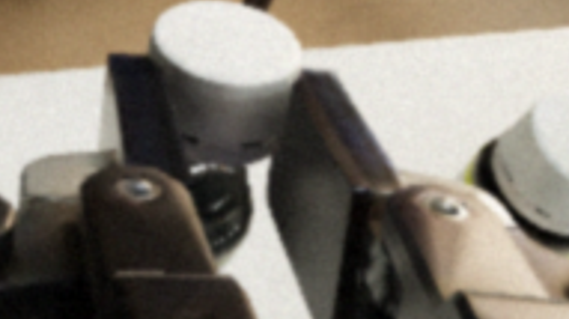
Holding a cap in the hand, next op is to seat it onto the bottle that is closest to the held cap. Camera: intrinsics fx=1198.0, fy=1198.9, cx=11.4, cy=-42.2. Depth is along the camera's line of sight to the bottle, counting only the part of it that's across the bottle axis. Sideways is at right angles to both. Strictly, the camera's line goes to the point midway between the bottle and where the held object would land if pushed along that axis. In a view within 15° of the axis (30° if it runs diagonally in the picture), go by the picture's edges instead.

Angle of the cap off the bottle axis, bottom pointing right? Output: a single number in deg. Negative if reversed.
14
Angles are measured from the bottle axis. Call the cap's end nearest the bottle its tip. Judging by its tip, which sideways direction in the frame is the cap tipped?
Right
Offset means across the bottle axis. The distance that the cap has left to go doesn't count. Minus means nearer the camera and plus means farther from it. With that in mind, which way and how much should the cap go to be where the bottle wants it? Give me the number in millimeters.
+7.6 mm
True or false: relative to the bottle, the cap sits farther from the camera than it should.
False
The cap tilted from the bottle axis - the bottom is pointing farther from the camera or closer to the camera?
closer
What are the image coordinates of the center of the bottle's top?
(200, 169)
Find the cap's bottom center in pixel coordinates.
(211, 118)
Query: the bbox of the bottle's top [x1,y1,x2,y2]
[153, 126, 247, 215]
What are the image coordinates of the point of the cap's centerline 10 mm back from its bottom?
(222, 61)
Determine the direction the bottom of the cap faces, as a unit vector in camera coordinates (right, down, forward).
[-0.07, 0.85, 0.52]
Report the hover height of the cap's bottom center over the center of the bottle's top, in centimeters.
2.42 cm
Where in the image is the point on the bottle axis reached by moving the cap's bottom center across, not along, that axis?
(246, 90)
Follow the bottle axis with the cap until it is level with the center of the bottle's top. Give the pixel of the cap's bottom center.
(168, 196)
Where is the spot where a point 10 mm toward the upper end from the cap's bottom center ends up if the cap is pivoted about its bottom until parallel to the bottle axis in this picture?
(232, 80)
